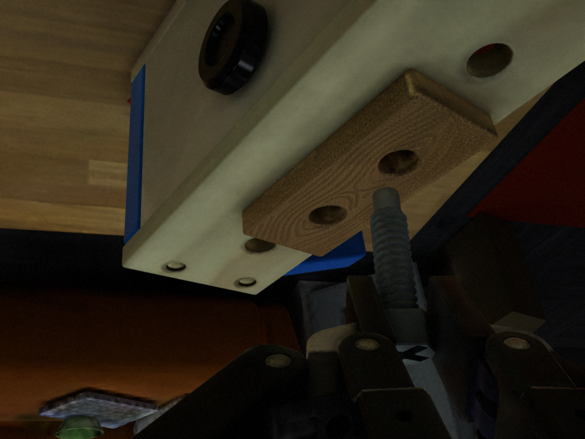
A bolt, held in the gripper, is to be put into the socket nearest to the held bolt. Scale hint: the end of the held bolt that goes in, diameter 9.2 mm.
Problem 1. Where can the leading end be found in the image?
(385, 193)
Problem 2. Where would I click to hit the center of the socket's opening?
(398, 163)
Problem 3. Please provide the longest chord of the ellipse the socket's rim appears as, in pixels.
40 px
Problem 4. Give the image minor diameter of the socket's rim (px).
23 px
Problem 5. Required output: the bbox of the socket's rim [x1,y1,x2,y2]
[378, 150, 418, 175]
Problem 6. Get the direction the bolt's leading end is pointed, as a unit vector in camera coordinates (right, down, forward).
[-0.01, -0.85, 0.53]
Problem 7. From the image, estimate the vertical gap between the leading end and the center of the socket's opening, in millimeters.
13.2 mm
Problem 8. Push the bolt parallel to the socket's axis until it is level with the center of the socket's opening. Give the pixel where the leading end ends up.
(377, 160)
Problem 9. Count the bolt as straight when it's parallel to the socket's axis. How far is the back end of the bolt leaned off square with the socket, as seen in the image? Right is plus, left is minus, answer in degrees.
-5°
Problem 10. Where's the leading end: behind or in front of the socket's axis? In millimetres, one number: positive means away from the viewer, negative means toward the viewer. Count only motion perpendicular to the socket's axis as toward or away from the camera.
-4.3
